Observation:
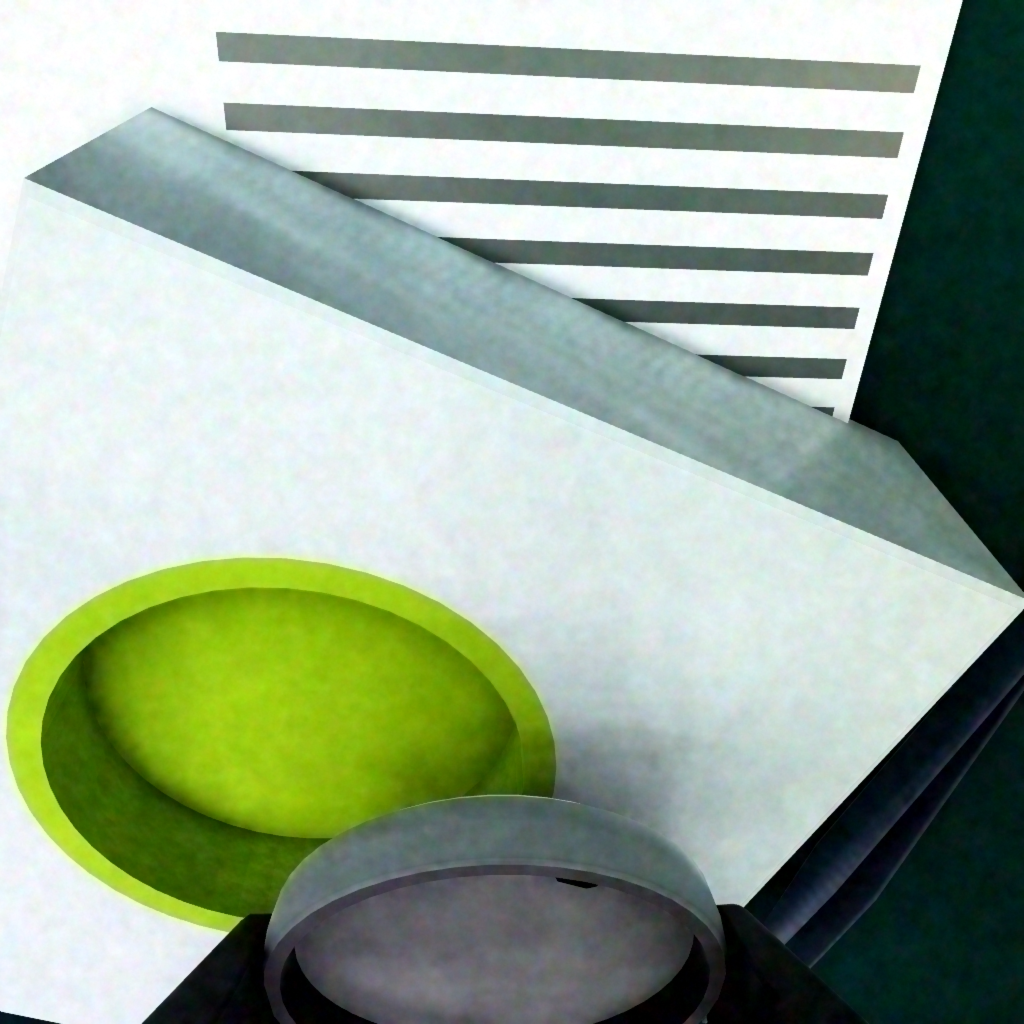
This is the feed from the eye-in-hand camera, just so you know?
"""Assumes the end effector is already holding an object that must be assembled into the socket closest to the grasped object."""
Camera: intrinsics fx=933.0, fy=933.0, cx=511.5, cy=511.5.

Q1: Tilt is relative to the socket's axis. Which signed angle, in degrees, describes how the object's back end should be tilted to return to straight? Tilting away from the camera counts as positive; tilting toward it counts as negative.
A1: -6°

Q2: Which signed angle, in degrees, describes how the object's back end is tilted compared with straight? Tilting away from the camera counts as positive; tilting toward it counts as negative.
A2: +6°

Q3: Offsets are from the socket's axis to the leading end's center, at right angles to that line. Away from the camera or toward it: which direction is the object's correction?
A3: Toward the camera.

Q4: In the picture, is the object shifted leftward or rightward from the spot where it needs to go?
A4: It's shifted rightward.
